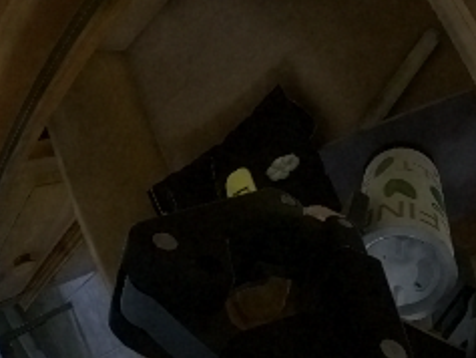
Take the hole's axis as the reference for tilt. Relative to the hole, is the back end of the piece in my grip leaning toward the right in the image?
No
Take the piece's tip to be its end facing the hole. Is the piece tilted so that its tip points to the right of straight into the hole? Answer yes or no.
yes
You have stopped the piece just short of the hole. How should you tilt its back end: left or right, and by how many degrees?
Right, 3°
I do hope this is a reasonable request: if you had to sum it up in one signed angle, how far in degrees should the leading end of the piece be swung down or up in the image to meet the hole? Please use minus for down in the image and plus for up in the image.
-8°
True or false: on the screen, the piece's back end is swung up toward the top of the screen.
False
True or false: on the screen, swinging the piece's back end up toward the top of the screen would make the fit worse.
False
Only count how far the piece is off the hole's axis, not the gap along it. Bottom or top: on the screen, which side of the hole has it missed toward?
top
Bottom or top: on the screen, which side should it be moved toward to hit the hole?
bottom
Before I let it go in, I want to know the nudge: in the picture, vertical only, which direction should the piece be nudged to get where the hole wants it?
Down
